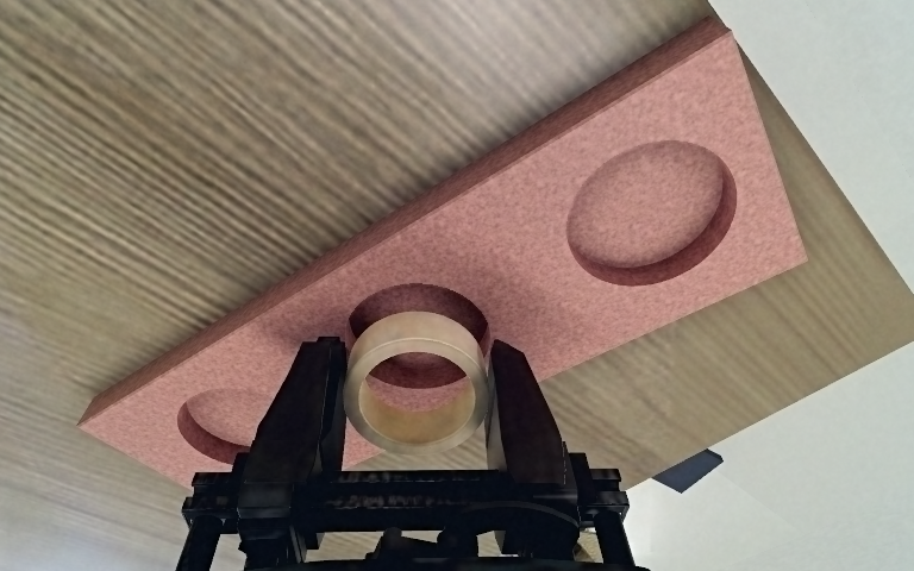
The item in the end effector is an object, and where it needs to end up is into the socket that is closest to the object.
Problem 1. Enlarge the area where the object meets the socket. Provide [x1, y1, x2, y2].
[320, 220, 580, 480]
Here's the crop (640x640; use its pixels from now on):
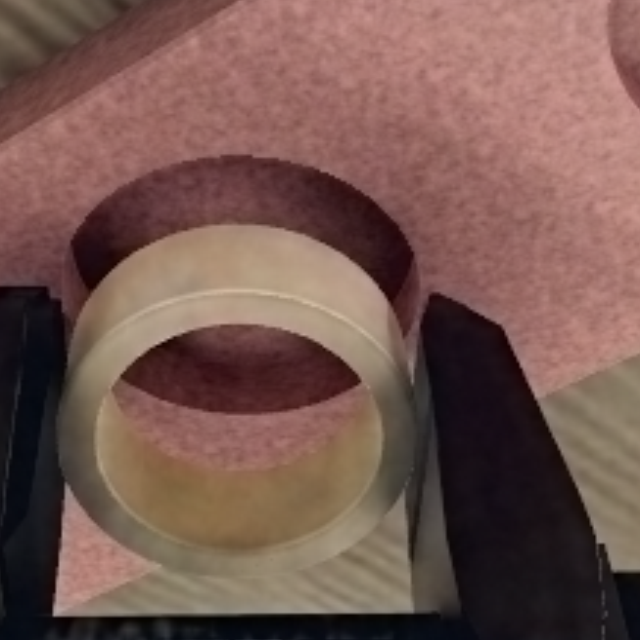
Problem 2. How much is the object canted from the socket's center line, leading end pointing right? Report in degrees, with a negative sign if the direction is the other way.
-1
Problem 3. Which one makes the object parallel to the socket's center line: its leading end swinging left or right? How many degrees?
Right, 1 degree
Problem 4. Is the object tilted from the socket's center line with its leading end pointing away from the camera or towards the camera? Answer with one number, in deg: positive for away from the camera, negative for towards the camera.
11
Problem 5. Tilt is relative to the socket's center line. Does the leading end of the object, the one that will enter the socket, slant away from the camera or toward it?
away
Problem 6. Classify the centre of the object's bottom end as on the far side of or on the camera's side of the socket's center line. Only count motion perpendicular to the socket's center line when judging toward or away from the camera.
Far side
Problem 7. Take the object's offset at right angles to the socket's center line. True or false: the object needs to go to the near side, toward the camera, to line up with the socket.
True
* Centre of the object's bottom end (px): (239, 366)
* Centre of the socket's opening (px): (242, 295)
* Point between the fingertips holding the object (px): (239, 362)
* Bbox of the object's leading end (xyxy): [70, 221, 404, 496]
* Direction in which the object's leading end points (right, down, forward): [-0.06, -0.45, 0.89]
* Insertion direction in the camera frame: [-0.03, -0.62, 0.78]
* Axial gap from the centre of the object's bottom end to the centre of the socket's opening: 0.94 cm
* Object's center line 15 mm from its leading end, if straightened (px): (236, 464)
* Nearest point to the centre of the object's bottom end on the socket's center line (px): (240, 349)
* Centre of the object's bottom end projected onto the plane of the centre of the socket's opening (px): (241, 311)
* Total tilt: 12 degrees
